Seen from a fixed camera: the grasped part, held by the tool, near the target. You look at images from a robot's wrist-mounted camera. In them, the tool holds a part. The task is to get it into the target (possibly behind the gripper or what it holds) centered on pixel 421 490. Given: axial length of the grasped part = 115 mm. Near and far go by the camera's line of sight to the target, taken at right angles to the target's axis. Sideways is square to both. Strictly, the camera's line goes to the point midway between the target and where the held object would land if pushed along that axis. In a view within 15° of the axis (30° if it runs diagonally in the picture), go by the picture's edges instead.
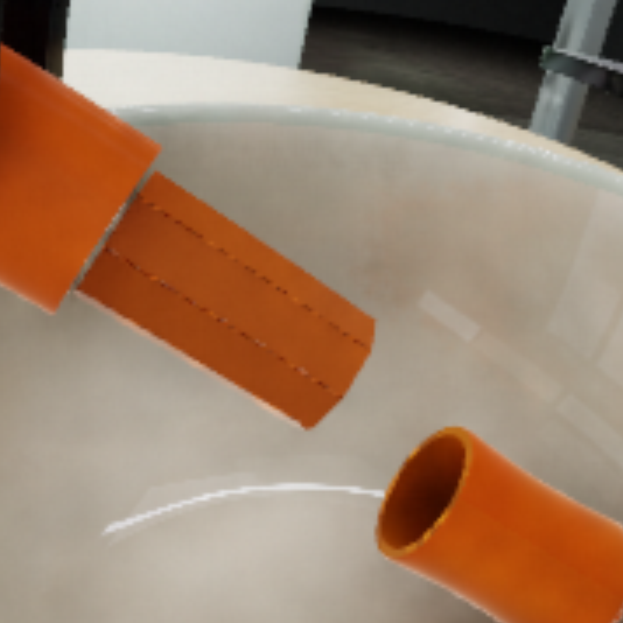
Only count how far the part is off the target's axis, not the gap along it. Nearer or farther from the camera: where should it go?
farther
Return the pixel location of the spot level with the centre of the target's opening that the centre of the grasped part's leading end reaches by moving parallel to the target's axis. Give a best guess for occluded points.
[466, 460]
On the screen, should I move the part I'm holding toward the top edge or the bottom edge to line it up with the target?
bottom
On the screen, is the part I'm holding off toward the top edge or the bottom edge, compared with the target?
top
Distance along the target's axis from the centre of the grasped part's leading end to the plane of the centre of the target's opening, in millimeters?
18 mm
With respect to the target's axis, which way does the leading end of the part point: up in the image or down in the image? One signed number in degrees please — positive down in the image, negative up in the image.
0
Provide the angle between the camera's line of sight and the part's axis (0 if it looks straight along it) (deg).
72 degrees
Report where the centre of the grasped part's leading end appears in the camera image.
[334, 374]
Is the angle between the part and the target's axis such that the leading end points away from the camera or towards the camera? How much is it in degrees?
0 degrees
